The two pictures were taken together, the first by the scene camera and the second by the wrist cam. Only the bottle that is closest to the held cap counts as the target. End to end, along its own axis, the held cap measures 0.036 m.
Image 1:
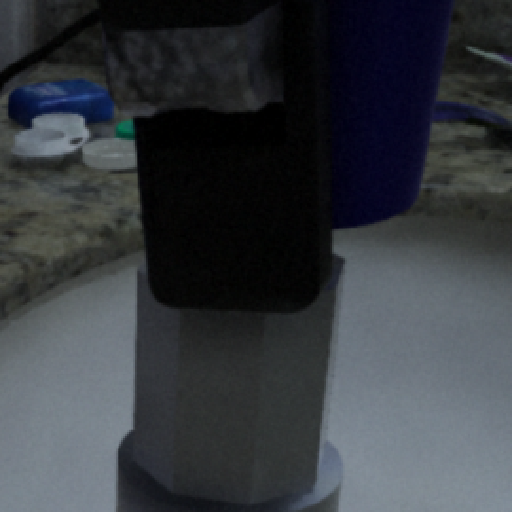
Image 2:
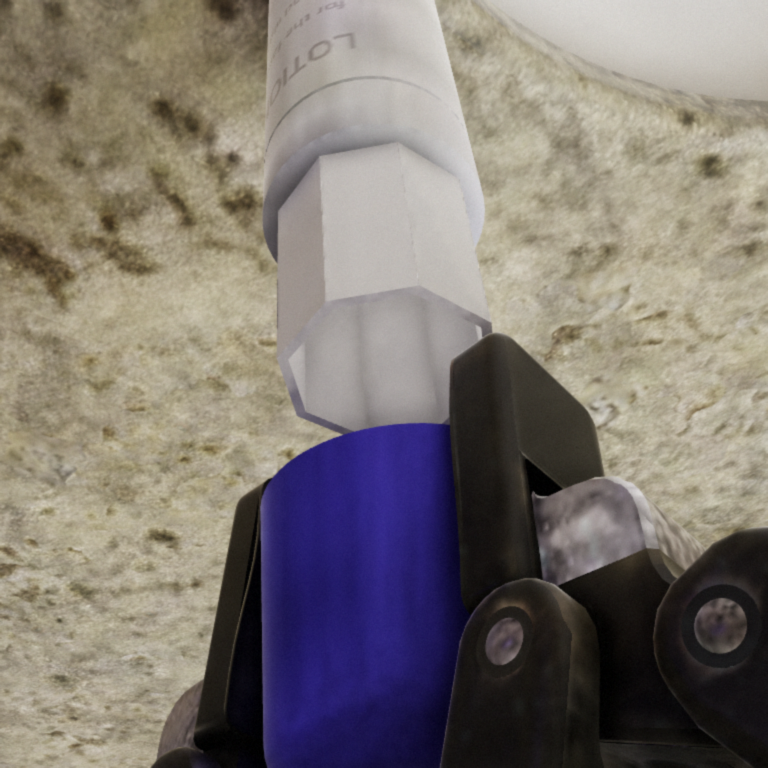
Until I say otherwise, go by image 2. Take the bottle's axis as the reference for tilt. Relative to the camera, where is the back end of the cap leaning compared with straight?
Away from the camera
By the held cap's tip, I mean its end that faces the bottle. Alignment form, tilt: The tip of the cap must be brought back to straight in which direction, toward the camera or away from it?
The tip must be brought back 5° away from the camera.
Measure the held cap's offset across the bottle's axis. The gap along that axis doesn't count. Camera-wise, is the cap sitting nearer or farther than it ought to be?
farther
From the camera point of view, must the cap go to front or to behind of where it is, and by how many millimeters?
To front, 9.0 mm
